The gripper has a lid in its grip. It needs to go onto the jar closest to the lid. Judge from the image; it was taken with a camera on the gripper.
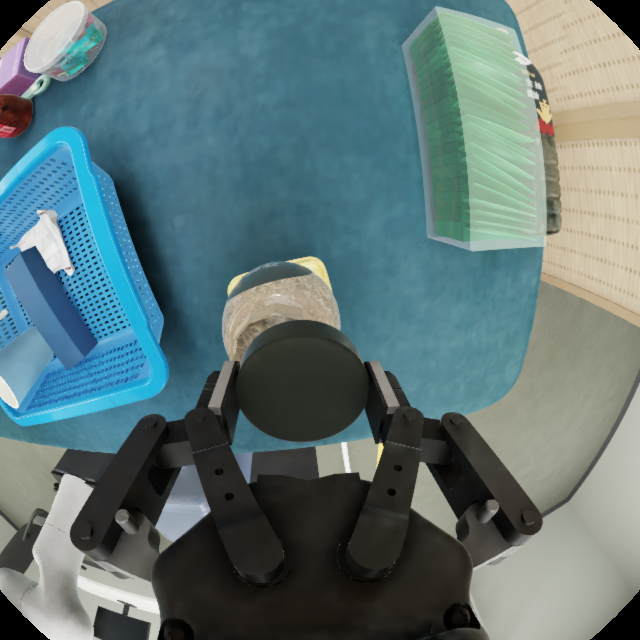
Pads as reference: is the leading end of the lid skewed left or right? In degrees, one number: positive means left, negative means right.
0

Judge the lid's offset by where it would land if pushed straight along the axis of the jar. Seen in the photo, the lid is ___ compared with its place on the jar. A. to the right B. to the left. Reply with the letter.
A

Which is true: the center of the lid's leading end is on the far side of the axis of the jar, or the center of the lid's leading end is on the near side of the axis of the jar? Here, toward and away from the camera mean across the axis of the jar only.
far side
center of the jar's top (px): [279, 360]
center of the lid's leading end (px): [301, 374]
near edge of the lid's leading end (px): [302, 318]
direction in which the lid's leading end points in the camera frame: [-0.08, -0.39, 0.92]
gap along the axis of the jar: 11.6 mm
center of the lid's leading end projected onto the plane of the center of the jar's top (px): [300, 363]
